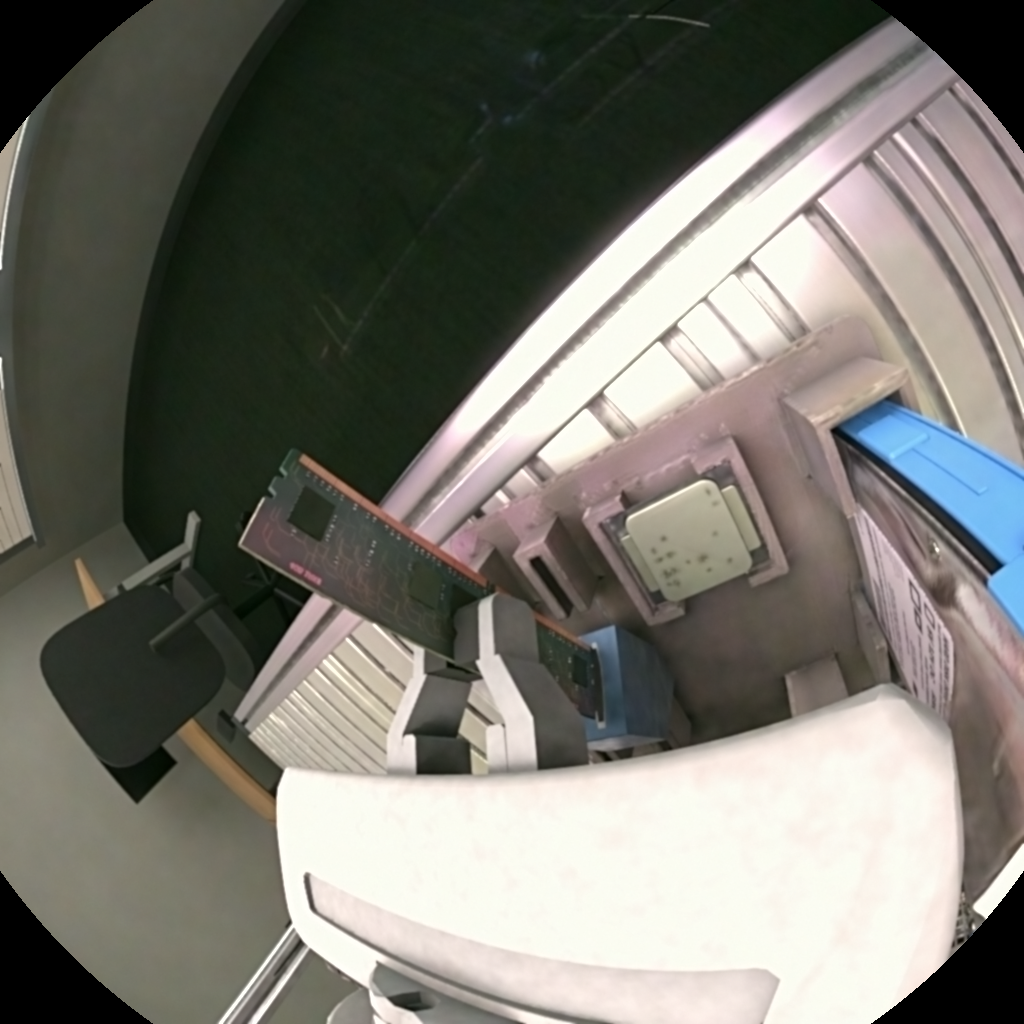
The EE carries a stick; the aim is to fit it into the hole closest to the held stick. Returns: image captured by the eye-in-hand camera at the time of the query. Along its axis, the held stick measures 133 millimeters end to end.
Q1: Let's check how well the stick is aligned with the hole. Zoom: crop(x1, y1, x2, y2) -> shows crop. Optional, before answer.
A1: crop(340, 480, 660, 800)
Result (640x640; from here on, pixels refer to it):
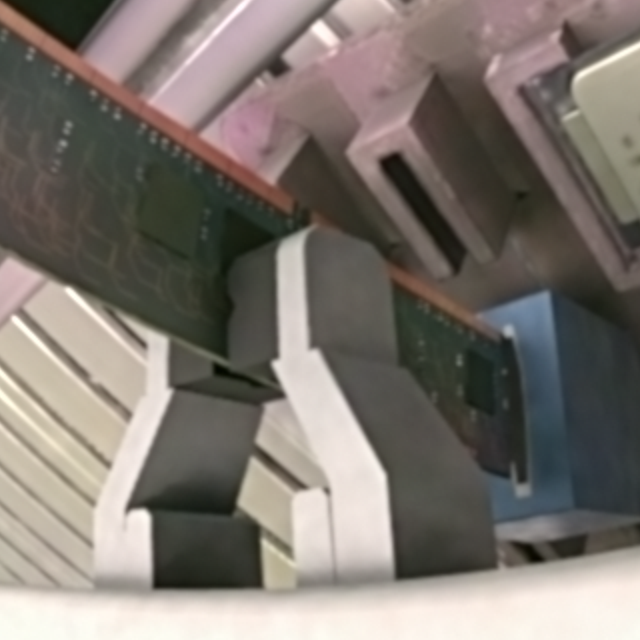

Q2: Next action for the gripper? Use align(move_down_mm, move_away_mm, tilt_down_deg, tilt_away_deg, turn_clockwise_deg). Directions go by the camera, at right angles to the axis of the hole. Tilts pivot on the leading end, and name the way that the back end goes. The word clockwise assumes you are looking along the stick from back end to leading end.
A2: align(0.0, -0.1, 4, -3, 0)
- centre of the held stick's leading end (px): (507, 405)
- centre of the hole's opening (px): (515, 408)
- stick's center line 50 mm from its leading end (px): (340, 320)
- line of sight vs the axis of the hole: 32°
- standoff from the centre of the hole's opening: 3.3 mm
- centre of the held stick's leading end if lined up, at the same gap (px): (507, 405)
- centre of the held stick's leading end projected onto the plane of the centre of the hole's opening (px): (515, 408)
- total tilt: 5°
